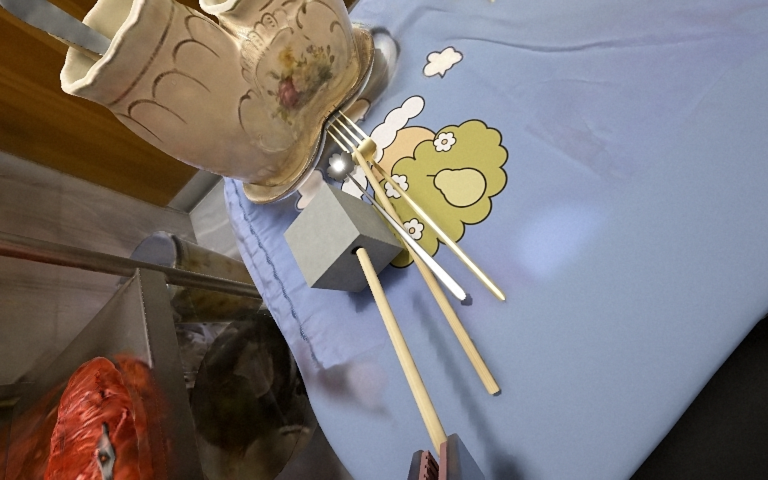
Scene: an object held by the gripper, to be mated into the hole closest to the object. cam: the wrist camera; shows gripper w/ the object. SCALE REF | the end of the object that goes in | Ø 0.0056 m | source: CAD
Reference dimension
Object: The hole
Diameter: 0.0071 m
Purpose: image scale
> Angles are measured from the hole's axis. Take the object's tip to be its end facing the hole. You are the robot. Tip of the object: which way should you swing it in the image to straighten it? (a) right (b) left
b

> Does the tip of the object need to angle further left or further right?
Further left

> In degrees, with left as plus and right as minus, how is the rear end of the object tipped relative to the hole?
+8.5°

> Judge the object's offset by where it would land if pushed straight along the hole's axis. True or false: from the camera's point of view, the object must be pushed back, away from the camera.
True

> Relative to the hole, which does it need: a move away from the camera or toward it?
away
